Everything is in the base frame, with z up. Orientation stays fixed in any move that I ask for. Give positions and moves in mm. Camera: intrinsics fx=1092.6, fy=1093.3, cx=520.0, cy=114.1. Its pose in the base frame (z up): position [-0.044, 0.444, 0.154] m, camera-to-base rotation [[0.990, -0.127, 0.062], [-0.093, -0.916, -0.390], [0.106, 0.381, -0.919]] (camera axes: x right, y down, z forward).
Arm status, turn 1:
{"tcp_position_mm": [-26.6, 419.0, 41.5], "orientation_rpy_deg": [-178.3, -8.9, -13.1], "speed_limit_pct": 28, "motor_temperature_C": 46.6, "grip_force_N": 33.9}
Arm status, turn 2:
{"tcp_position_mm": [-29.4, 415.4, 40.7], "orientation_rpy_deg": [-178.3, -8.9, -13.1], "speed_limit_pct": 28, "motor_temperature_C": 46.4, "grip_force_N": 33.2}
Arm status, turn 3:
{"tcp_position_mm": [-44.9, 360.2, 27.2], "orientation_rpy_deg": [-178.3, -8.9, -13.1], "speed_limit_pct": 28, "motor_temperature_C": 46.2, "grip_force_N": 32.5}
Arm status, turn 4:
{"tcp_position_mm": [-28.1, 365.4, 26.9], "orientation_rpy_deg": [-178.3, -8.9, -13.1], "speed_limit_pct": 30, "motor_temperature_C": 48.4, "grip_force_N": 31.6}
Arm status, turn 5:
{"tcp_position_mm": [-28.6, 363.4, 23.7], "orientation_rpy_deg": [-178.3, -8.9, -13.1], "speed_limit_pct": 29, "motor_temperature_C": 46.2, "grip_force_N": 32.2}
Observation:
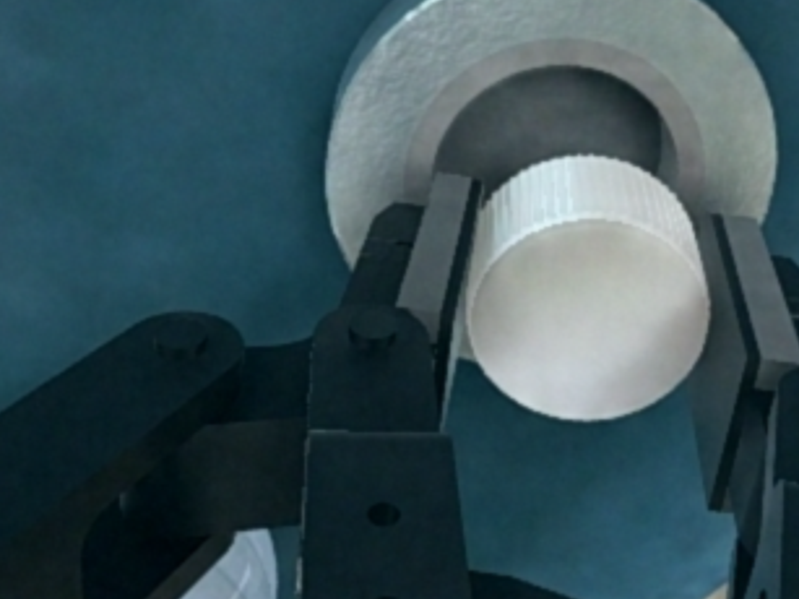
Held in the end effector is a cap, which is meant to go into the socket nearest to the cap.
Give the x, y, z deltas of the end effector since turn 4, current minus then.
[-0.5, -2.0, -3.2]

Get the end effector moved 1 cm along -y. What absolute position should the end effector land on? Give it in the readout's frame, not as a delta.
[-28.6, 353.4, 23.7]
